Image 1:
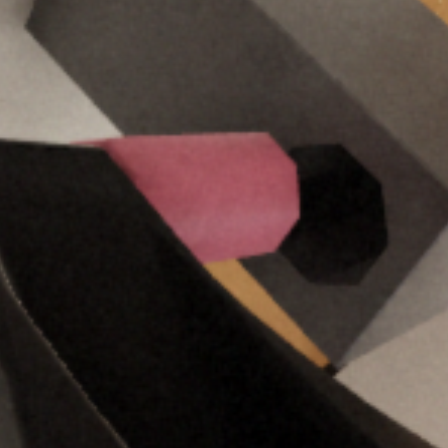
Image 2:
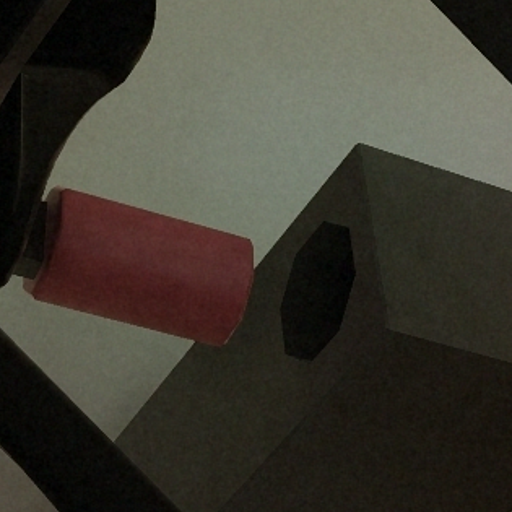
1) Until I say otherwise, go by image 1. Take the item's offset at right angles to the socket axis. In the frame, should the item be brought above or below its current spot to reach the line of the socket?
Below
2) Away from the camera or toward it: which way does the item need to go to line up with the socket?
toward
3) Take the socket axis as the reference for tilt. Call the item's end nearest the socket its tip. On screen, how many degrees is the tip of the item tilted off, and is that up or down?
7°, down
